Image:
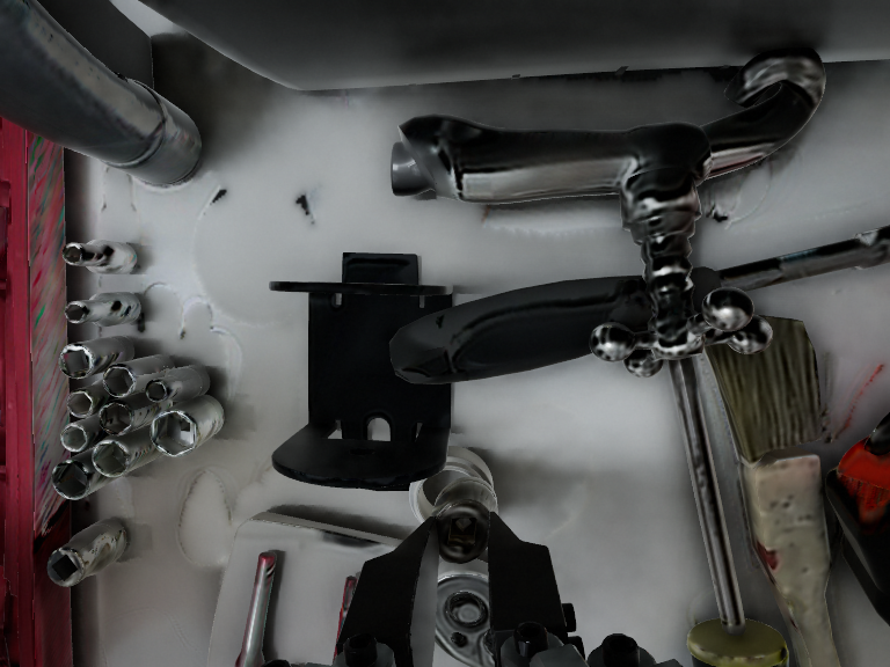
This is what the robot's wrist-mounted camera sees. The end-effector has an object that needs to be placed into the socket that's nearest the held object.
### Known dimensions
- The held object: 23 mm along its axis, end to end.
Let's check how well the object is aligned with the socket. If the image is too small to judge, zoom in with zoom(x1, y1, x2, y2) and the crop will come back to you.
zoom(400, 410, 560, 570)
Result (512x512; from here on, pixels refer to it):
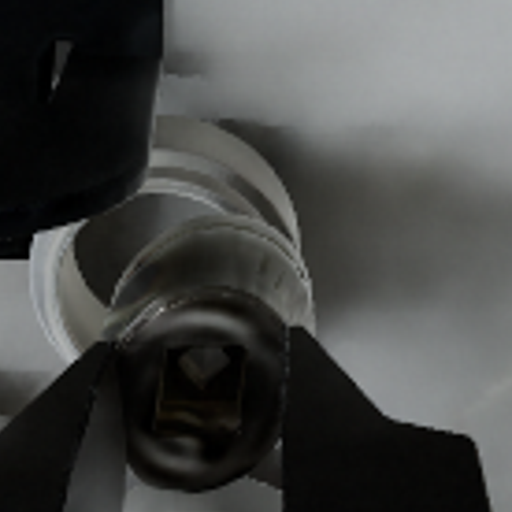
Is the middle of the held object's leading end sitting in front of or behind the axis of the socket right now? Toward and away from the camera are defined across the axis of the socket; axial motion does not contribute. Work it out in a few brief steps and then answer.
Leading end at (211, 315), socket at (165, 293)
Gap along the axis ≈ 10.6 mm
Pushed straight in, it lands at (212, 276)
Its miss has a component of 21.8 px toward the viewer
Scale that way ≈ 9.87 px/mm
Offset = 21.8 / 9.87 = 2.2 mm
=> in front
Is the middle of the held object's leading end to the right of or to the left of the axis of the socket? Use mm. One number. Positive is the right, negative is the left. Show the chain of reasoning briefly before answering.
Leading end at (211, 315), socket at (165, 293)
Gap along the axis ≈ 10.6 mm
Pushed straight in, it lands at (212, 276)
Its miss has a component of 45.8 px to the right
Scale that way ≈ 10.15 px/mm
Offset = 45.8 / 10.15 = 4.5 mm
=> 4.5
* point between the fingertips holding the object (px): (204, 357)
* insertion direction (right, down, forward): [0.05, -0.08, 1.00]
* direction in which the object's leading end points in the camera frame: [0.06, -0.05, 1.00]
